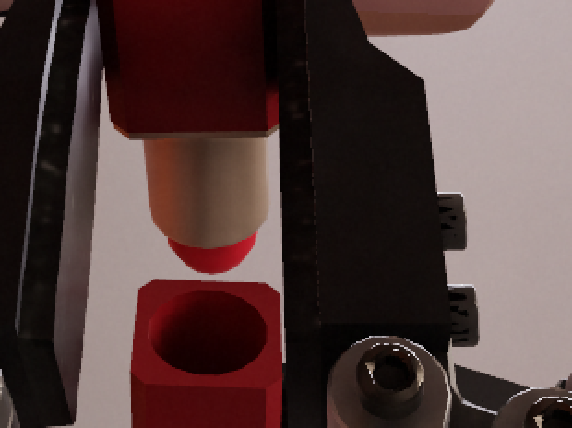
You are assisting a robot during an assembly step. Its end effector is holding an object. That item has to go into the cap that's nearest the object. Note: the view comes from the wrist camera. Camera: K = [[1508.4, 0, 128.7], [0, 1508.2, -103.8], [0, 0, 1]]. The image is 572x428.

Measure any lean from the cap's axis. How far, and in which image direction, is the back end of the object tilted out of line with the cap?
3° to the left
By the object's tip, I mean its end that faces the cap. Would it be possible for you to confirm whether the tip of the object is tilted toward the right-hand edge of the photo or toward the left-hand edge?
It is tilted toward the right-hand edge.
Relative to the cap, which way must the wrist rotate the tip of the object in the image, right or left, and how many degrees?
Left, 3 degrees
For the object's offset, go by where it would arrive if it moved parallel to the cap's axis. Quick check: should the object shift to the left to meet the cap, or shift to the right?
It should shift to the left.
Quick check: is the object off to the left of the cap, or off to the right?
It's off to the right.
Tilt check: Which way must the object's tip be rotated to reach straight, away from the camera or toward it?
The tip must be rotated 5° toward the camera.
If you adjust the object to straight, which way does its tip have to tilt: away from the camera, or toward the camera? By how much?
Toward the camera, 5 degrees
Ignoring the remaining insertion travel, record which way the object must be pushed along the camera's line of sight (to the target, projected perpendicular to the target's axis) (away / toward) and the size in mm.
Away, 4.4 mm
